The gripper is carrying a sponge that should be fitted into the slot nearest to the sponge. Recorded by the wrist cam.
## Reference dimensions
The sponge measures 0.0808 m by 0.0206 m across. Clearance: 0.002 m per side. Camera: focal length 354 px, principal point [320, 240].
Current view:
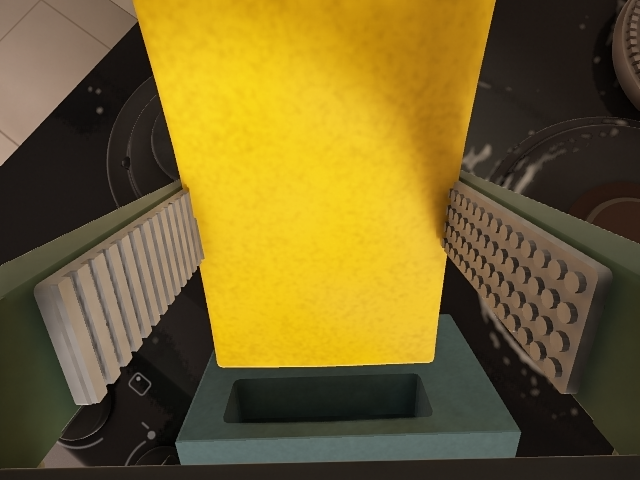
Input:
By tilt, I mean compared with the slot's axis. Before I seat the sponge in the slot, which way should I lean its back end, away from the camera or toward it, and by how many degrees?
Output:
Away from the camera, by 6 degrees.
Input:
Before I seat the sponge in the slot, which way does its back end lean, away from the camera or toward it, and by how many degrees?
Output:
Toward the camera, by 6 degrees.
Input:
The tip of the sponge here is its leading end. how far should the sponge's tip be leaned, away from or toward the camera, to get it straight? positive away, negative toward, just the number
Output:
-6°
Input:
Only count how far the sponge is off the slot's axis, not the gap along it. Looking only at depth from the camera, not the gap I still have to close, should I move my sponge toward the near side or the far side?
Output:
Toward the far side.
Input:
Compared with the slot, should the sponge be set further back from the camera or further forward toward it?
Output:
Further back
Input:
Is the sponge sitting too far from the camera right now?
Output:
No
